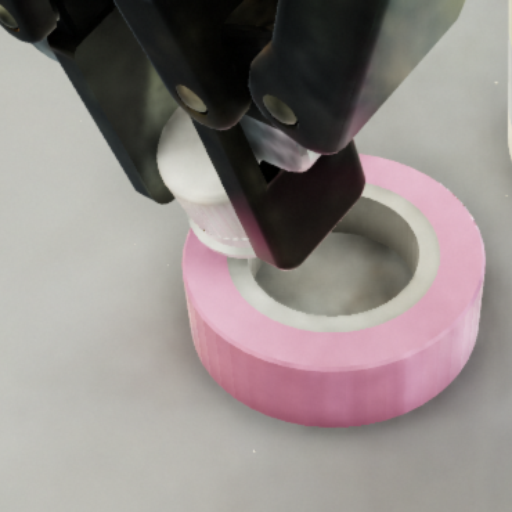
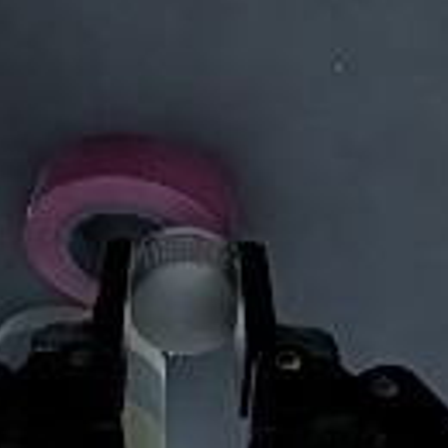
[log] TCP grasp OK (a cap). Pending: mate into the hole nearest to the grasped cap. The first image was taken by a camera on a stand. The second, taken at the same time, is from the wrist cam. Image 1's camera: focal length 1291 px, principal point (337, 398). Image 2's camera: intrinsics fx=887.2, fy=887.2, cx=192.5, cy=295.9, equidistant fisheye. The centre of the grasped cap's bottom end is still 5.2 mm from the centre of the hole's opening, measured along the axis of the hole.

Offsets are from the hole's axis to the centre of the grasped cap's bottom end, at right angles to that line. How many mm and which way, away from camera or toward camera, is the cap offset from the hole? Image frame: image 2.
2.4 mm toward the camera.
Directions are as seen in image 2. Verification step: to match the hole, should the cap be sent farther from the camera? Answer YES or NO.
YES
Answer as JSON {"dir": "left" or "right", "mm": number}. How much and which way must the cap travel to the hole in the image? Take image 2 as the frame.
{"dir": "left", "mm": 15.3}
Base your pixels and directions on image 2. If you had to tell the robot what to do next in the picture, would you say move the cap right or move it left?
I'd say move it left.
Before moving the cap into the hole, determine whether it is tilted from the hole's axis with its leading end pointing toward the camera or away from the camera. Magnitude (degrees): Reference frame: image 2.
away, 20.3 degrees
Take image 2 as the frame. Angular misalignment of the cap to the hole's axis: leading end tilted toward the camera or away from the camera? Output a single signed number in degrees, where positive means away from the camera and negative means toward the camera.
+20.3
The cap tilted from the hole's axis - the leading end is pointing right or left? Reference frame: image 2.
left
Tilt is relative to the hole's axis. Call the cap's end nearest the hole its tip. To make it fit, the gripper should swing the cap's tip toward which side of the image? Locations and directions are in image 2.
Right
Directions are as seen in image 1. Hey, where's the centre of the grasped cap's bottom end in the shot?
(262, 191)
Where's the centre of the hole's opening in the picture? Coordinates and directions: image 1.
(333, 252)
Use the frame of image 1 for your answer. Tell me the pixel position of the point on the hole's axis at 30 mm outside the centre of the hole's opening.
(330, 113)
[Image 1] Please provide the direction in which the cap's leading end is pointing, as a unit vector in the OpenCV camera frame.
[0.31, 0.43, 0.85]
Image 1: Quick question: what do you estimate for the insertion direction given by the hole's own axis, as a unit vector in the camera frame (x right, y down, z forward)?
[0.01, 0.62, 0.79]
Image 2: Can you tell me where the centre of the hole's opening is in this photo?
(125, 252)
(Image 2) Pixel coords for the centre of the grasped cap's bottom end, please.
(184, 274)
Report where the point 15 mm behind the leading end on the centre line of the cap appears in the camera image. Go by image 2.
(185, 308)
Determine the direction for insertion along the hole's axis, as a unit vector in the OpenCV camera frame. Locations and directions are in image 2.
[0.11, -0.79, 0.61]
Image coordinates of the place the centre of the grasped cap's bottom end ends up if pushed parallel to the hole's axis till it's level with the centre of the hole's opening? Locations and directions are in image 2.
(187, 257)
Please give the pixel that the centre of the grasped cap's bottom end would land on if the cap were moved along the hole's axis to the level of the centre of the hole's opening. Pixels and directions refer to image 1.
(264, 213)
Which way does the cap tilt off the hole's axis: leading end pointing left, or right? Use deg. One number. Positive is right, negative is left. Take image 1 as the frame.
+18.1
